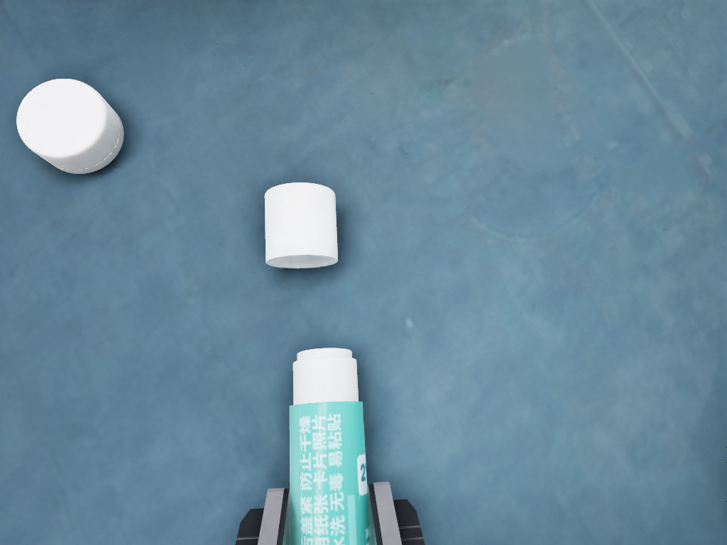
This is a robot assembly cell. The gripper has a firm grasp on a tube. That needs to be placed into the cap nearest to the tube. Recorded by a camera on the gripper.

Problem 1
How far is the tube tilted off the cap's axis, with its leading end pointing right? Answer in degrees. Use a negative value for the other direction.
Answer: +1
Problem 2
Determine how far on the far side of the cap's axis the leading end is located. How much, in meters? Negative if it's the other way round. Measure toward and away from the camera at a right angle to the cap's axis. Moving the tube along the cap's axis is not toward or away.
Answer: +0.0002
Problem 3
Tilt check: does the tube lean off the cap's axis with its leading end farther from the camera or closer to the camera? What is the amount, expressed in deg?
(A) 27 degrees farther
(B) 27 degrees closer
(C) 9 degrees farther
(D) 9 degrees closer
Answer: C
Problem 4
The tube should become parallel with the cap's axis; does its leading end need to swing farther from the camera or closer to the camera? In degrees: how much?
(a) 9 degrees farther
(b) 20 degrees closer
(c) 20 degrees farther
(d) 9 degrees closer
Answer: d
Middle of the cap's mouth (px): [302, 262]
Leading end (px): [324, 352]
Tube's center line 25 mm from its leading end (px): [327, 429]
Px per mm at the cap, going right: 2.9
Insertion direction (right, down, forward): [-0.05, -0.99, 0.16]
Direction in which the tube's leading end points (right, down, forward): [-0.06, -0.95, 0.32]
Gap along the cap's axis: 0.0316 m
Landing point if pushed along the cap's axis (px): [321, 261]
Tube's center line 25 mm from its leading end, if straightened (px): [327, 428]
